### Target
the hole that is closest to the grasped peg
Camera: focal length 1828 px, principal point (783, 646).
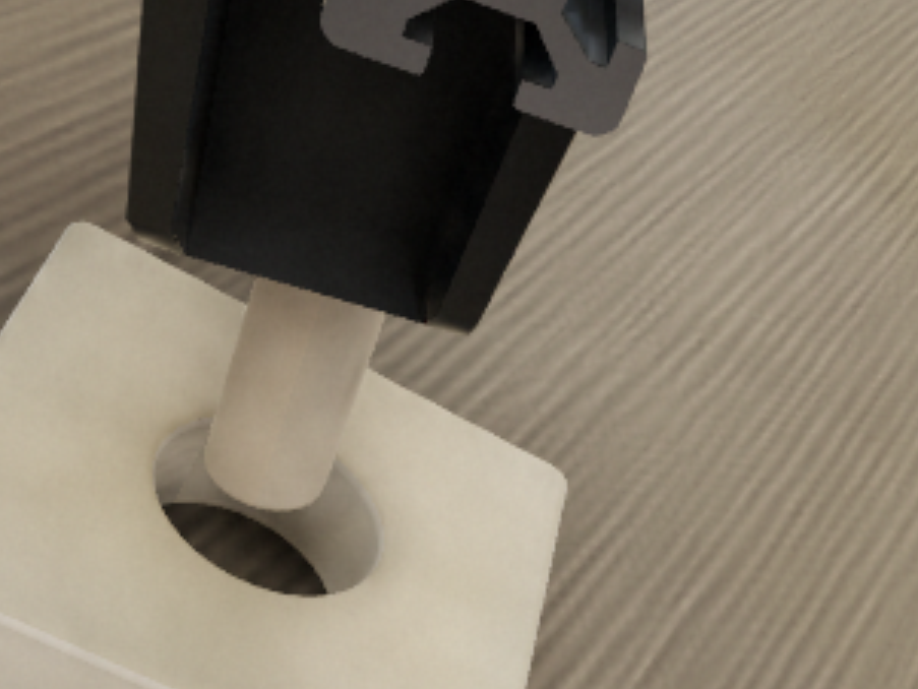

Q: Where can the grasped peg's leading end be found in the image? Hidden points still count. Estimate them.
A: (263, 473)
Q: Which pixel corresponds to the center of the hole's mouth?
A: (273, 501)
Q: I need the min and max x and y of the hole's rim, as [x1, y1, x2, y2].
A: [156, 415, 382, 591]
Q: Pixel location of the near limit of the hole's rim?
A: (234, 572)
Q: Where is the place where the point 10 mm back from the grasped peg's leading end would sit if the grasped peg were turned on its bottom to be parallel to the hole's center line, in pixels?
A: (315, 379)
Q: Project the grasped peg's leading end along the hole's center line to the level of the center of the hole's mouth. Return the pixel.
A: (253, 491)
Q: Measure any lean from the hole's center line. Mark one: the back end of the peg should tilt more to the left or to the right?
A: right
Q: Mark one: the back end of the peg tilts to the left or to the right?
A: left
